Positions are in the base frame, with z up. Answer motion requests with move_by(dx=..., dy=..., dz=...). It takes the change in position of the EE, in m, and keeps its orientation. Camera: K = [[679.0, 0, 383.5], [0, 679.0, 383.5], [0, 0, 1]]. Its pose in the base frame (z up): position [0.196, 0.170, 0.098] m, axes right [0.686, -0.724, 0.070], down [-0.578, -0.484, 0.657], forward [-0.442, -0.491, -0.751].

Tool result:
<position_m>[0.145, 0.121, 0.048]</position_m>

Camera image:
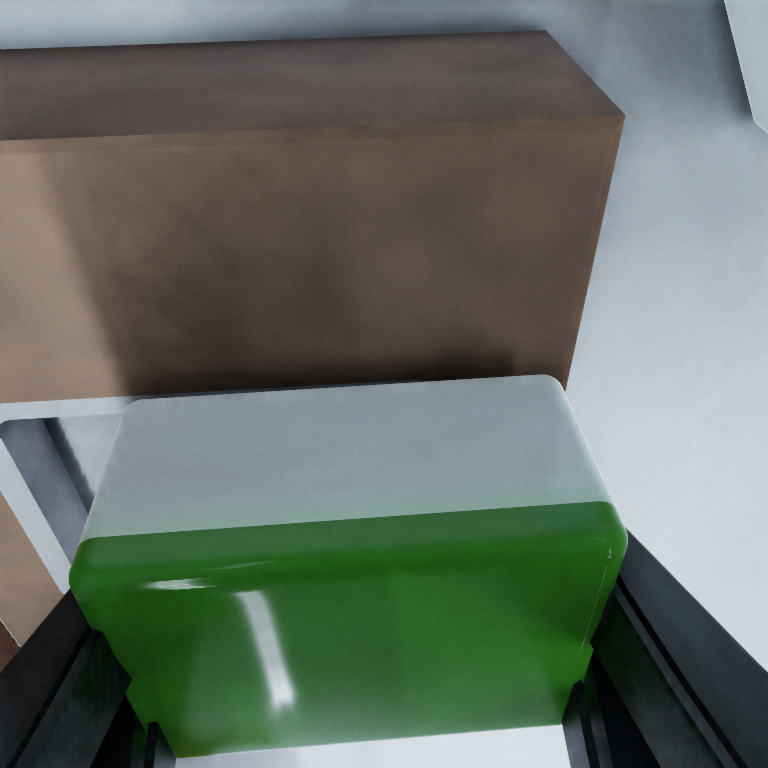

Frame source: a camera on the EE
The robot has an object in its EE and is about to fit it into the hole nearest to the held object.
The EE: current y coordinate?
0.121 m
